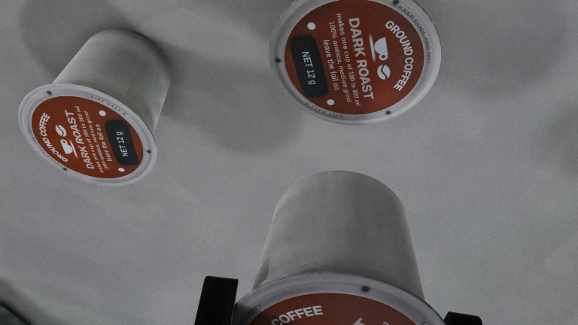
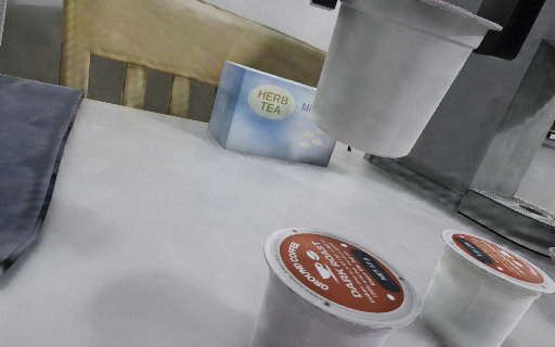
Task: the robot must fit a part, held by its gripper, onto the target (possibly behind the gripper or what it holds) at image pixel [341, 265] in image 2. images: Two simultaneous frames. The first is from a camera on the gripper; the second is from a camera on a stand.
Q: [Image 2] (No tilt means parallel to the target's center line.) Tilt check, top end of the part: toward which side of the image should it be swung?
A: Left
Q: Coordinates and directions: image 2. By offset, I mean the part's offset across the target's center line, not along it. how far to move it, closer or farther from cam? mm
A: closer, 24.5 mm
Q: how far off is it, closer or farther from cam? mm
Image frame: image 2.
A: farther, 24.5 mm
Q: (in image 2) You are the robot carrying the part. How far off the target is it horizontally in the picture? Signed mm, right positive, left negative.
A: -11.1 mm
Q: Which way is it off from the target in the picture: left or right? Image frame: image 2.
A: Left
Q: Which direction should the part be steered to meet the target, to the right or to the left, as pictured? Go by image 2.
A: It should be steered to the right.
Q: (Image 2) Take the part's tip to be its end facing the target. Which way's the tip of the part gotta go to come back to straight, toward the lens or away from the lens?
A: Toward
